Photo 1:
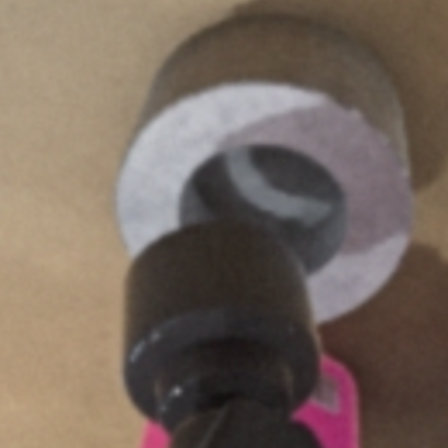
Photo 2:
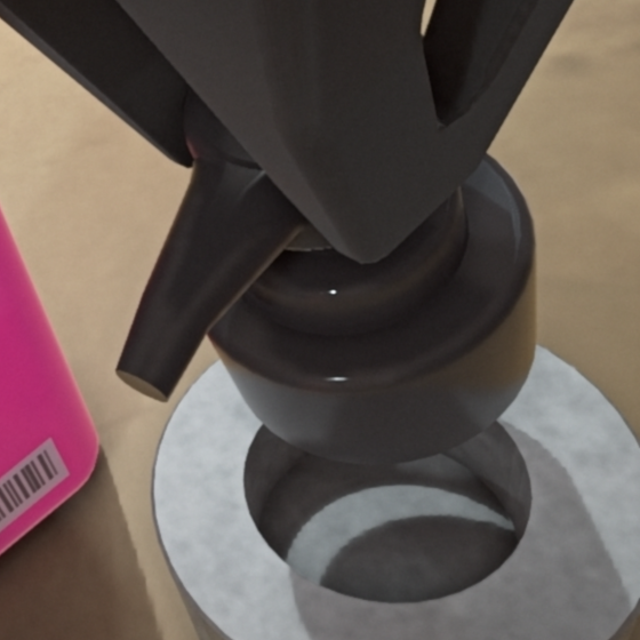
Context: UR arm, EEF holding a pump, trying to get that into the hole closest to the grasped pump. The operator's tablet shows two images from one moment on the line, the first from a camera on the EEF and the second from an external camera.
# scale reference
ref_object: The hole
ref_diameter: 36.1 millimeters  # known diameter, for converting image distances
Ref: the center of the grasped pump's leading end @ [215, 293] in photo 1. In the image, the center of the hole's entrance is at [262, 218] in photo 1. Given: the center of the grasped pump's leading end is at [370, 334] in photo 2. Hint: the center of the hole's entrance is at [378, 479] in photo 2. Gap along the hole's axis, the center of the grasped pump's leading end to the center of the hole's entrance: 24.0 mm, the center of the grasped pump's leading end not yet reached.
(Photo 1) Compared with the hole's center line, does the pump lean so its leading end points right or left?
left
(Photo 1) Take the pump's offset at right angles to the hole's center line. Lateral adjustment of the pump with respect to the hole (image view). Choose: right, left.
Right
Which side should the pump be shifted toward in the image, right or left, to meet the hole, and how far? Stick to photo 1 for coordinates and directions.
Right, 7 mm
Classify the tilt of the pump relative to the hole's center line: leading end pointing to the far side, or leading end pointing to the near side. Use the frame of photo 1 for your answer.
near side
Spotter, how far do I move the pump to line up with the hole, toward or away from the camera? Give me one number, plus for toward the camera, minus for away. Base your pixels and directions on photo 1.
+2 mm
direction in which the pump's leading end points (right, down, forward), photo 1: [-0.11, -0.59, 0.80]
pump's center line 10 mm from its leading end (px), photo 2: [359, 296]
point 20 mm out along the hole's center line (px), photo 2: [374, 402]
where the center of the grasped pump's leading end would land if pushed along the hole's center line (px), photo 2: [375, 432]
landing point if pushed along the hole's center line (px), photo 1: [227, 221]
